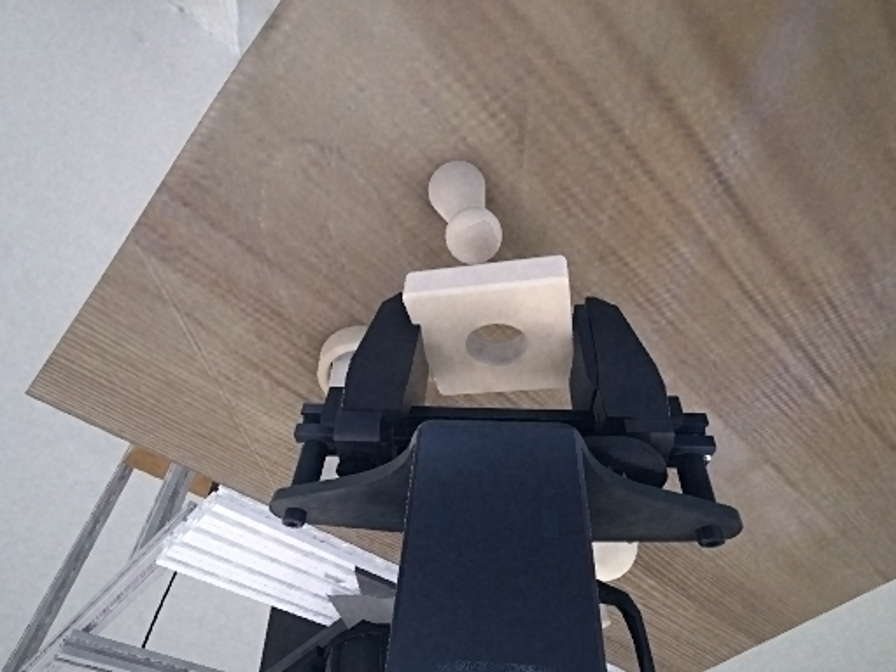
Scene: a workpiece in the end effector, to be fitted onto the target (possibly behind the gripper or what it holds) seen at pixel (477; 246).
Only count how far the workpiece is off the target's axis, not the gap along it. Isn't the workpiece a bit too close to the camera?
No
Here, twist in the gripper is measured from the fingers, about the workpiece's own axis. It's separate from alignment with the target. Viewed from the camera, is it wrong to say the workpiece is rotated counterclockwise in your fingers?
No
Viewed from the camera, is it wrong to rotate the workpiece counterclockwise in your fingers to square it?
Yes
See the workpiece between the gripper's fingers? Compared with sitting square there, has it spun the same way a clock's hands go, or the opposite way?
It has spun the opposite way to a clock's hands, by 9°.
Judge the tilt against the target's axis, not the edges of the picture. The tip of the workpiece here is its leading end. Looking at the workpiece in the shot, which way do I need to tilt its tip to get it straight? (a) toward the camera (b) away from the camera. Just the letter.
b
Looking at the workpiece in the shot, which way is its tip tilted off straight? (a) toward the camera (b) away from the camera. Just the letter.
a
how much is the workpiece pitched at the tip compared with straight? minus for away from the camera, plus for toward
+11°
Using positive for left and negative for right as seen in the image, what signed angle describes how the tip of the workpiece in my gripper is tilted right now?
-14°
